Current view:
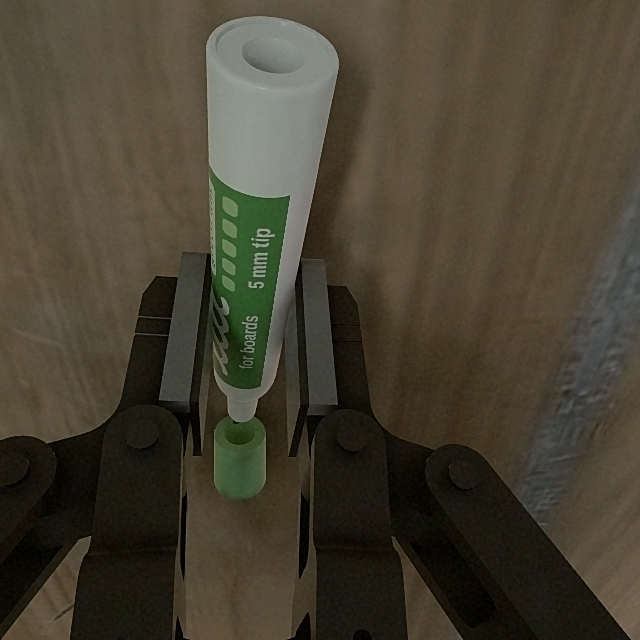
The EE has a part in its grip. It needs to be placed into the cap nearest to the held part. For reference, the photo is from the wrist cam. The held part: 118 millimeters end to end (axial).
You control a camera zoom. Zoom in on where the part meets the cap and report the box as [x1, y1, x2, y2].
[160, 320, 330, 490]
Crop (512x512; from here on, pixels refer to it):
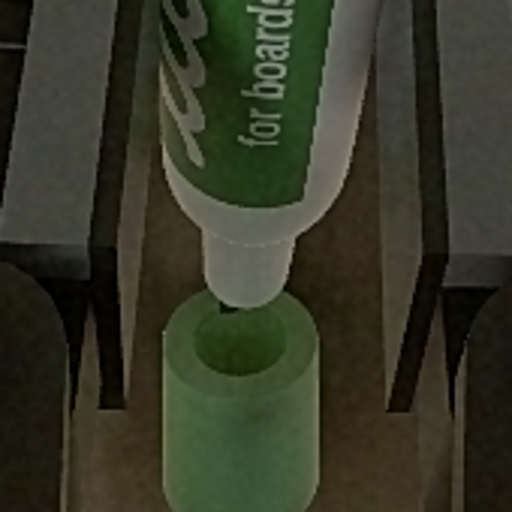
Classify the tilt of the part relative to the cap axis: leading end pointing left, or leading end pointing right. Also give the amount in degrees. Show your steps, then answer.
Leading end at (234, 306)
30 mm back along its center line: (247, 156)
If it were straight, that would be at (233, 81)
The difference has a component of 13.3 px right
At about 11.51 px/mm, that's 13.3 / 11.51 = 1.2 mm
Its rear end leans asin(1.2 / 30) = 2° that way, so its leading end points left
Answer: Left, 2 deg
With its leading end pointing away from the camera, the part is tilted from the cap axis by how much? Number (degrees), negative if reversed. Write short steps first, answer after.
If it were straight, the part would be seen about 41° from end-on
It's seen about 25° from end-on
Its rear end leans 41 - 25 = 16° towards the camera, so its leading end points away from the camera
Answer: 16
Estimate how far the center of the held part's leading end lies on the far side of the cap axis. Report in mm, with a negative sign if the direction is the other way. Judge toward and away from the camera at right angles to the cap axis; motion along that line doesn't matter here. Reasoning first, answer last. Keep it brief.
Leading end at (234, 306), cap at (240, 338)
Gap along the axis ≈ 4.7 mm
Pushed straight in, it lands at (235, 337)
Its miss has a component of 1.7 px away from the camera
Scale that way ≈ 7.63 px/mm
Offset = 1.7 / 7.63 = 0.2 mm
Answer: 0.2
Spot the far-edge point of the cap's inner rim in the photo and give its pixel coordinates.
(240, 302)
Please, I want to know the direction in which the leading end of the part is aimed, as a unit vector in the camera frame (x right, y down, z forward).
[-0.15, 0.57, 0.81]
